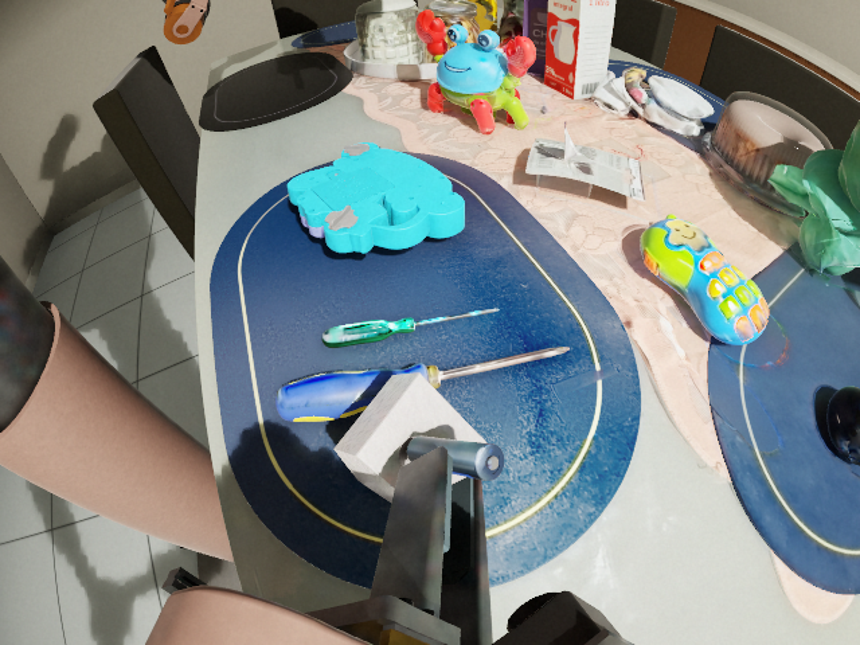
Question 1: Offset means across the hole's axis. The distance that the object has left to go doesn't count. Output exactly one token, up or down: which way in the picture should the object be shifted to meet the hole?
down
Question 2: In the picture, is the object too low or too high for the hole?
It's too high in the picture.
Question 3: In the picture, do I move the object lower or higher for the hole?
Move it lower in the picture.
